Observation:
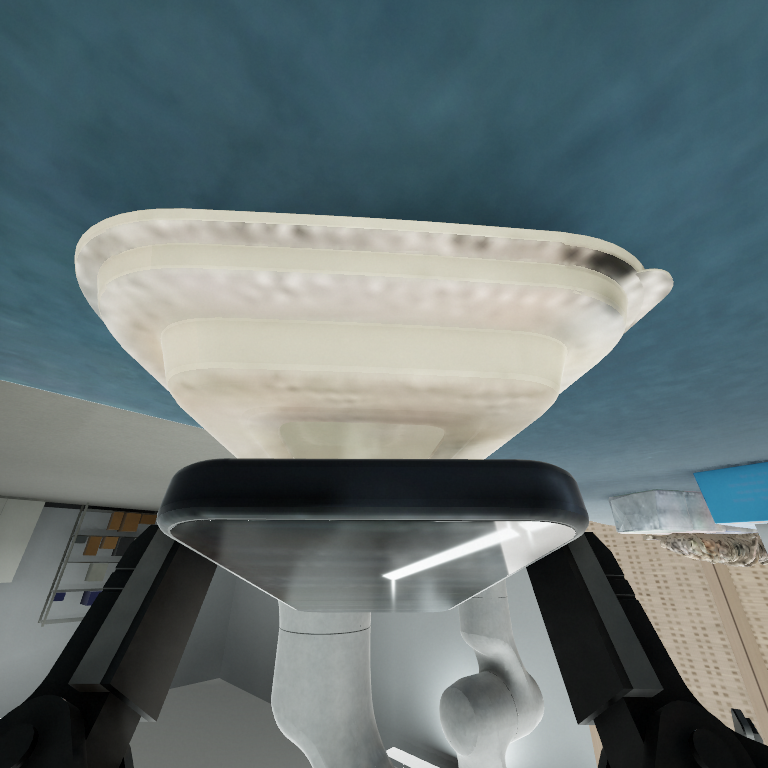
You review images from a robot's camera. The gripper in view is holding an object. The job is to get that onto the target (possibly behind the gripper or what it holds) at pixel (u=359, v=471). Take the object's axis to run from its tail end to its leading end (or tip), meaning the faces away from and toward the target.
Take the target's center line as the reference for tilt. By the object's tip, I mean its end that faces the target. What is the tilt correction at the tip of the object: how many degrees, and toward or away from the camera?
11° toward the camera
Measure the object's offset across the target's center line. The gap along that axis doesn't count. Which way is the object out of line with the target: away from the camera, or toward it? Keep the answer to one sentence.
It is out of line away from the camera.
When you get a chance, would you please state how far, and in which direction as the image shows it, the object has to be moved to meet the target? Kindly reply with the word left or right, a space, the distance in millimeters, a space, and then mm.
left 6.2 mm
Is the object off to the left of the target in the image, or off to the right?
It's off to the right.
